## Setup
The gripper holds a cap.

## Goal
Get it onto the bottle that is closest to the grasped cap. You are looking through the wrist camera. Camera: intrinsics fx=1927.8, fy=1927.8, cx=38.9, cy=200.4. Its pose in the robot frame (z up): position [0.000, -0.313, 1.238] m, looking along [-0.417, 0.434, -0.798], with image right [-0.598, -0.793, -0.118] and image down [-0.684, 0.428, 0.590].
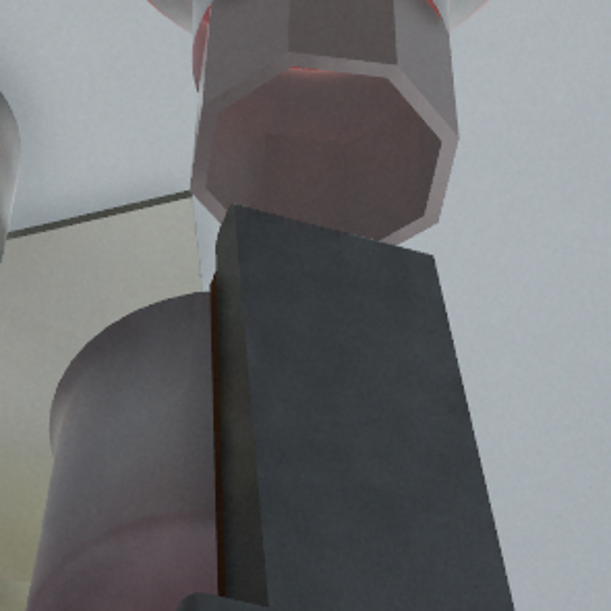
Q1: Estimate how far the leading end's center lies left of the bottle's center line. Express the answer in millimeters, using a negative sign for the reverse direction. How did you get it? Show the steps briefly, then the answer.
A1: Leading end at (249, 446), bottle at (320, 165)
Gap along the axis ≈ 32.4 mm
Pushed straight on, it lands at (260, 201)
Its miss has a component of 59.4 px left
Scale that way ≈ 11.13 px/mm
Offset = 59.4 / 11.13 = 5.3 mm
Answer: 5.3
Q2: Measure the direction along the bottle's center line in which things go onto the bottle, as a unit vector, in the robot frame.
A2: [0.00, 0.00, -1.00]
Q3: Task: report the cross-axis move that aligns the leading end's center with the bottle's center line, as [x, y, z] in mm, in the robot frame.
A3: [0.5, -6.8, 0.0]
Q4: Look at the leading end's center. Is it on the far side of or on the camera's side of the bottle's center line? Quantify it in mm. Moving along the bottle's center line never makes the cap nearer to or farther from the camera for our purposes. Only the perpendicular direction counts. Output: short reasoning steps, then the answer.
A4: Leading end at (249, 446), bottle at (320, 165)
Gap along the axis ≈ 32.4 mm
Pushed straight on, it lands at (260, 201)
Its miss has a component of 37.7 px away from the camera
Scale that way ≈ 8.96 px/mm
Offset = 37.7 / 8.96 = 4.2 mm
Answer: Far side, 4.2 mm
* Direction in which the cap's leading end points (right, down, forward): [0.14, -0.59, 0.79]
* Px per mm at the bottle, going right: 11.3
